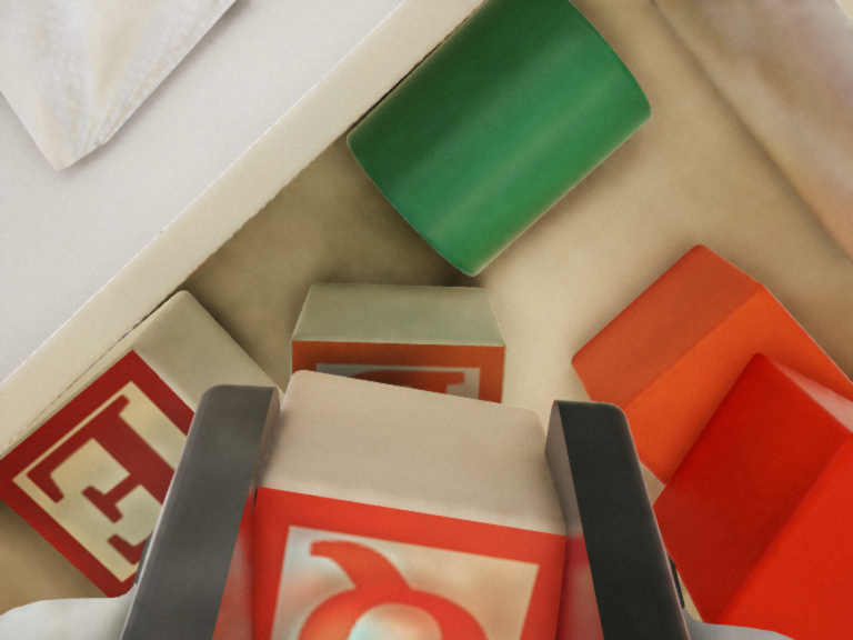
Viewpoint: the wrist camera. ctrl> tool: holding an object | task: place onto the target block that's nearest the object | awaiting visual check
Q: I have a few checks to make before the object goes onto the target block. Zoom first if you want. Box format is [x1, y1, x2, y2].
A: [170, 110, 700, 640]
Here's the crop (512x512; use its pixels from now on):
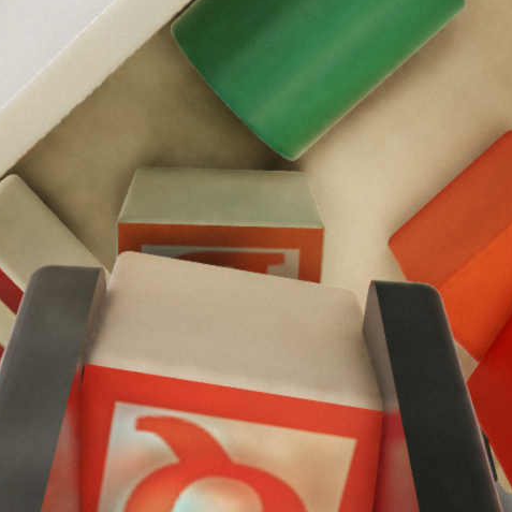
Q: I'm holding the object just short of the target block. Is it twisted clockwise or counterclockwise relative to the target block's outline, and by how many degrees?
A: Clockwise, 9 degrees.
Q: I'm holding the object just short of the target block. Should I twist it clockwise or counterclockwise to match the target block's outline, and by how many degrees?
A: Counterclockwise, 9 degrees.
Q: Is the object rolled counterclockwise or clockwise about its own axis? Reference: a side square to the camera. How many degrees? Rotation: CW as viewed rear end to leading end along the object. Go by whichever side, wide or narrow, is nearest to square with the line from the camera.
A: clockwise, 9 degrees
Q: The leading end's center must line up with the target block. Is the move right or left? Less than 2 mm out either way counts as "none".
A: none
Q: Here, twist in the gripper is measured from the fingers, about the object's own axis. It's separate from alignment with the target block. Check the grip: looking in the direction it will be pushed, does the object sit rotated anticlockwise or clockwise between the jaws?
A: It sits rotated clockwise between the jaws.
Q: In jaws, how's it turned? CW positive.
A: +8°
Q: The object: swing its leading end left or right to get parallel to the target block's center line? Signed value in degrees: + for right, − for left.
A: 0
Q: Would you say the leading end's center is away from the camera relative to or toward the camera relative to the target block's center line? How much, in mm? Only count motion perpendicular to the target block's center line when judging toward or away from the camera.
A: 0 mm
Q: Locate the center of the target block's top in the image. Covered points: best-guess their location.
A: (218, 319)
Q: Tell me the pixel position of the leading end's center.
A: (218, 376)
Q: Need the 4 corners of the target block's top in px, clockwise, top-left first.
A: (114, 218), (327, 225), (314, 412), (115, 408)
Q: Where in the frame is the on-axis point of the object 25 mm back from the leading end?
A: (215, 495)
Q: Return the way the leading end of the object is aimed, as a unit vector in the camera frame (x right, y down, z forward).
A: [-0.02, -0.29, 0.96]
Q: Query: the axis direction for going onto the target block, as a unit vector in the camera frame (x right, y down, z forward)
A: [-0.03, -0.30, 0.95]
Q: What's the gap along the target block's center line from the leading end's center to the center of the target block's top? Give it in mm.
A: 16 mm
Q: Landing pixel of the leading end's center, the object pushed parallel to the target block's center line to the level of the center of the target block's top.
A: (218, 321)
